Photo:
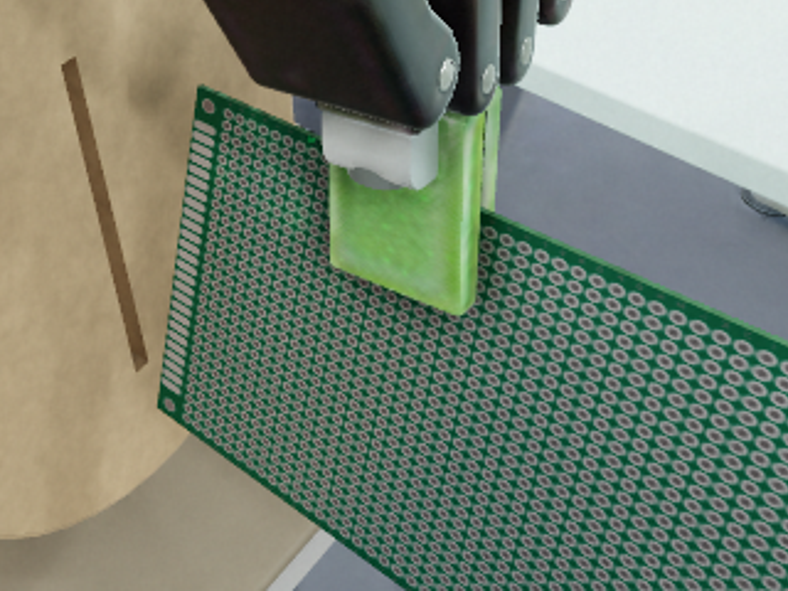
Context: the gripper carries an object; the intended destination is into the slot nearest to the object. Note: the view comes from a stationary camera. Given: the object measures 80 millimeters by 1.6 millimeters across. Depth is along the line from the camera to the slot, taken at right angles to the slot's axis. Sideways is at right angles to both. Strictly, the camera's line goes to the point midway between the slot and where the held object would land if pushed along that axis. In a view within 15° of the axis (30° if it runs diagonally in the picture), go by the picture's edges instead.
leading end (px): (178, 253)
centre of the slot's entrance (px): (106, 221)
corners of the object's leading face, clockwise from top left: (197, 86), (201, 84), (160, 404), (156, 407)
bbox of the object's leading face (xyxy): [156, 84, 201, 407]
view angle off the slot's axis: 50°
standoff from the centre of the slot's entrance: 19.7 mm
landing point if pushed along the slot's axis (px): (111, 221)

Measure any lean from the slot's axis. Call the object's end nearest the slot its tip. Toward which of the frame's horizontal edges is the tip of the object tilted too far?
Toward the top edge

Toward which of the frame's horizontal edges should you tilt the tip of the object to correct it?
Toward the bottom edge

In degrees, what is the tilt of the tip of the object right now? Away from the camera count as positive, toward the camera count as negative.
-11°

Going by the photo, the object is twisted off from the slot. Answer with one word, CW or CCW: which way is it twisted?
CW

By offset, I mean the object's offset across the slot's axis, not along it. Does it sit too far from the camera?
Yes.

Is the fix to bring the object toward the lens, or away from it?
Toward the lens, 1.5 mm.
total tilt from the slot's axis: 12°
